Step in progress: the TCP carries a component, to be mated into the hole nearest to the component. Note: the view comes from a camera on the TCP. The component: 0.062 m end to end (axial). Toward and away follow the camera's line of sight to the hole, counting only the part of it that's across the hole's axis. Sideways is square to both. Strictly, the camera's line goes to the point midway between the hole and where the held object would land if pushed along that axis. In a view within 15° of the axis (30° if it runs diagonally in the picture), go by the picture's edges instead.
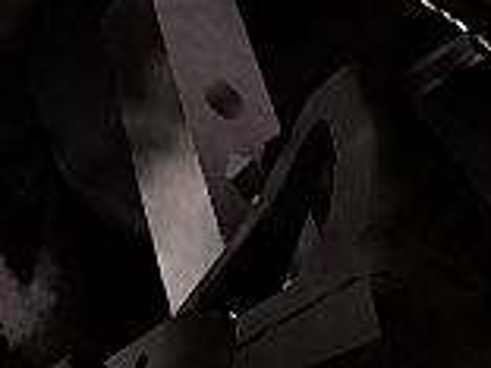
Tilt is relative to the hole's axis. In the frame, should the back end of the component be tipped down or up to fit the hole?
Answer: up
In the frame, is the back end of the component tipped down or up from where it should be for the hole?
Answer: down
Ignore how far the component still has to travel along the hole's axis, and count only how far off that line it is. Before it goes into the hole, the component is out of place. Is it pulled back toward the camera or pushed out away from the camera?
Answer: Pushed out
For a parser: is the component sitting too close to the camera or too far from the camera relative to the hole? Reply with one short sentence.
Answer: It is too far from the camera.
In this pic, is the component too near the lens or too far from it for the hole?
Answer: Too far
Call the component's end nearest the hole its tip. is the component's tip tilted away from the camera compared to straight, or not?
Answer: yes
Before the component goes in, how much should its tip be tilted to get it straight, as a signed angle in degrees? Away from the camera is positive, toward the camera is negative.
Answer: -12°
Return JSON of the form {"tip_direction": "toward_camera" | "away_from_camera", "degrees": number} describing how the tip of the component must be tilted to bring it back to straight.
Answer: {"tip_direction": "toward_camera", "degrees": 12}
